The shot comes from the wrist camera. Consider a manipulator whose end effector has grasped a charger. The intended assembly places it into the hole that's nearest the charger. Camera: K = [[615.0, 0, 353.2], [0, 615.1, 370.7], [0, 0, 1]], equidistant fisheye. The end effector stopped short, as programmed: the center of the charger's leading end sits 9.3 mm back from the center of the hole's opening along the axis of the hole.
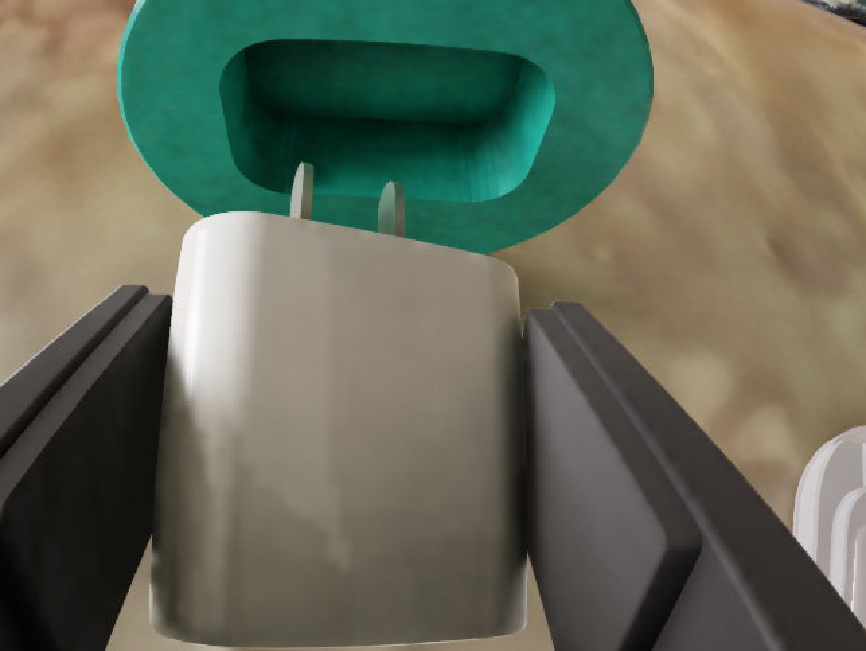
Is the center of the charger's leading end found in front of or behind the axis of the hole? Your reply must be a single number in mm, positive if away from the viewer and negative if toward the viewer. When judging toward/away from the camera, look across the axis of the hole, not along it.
0.0
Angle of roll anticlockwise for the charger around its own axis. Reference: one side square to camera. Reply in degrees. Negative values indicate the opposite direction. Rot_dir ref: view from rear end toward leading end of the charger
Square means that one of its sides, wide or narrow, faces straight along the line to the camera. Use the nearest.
-18
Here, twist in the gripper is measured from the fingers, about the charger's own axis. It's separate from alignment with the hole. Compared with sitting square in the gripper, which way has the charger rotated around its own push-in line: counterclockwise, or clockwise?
It has rotated clockwise, by 19 degrees.
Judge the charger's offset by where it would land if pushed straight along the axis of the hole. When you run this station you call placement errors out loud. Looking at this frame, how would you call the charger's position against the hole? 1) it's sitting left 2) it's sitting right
1
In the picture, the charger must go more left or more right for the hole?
More right
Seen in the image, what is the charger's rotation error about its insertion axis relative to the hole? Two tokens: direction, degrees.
clockwise 18
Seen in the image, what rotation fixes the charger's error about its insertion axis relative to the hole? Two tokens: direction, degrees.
anticlockwise 18
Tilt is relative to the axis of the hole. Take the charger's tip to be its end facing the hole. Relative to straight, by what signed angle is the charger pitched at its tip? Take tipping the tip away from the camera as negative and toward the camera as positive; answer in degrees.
+6°
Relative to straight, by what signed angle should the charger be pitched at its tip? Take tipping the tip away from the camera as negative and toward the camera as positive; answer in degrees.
-6°
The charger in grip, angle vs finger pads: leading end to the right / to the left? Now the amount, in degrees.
1° left
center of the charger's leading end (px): [348, 175]
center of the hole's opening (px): [385, 129]
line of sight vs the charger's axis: 56°
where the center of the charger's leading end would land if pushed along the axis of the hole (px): [350, 128]
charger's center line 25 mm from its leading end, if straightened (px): [340, 339]
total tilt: 6°
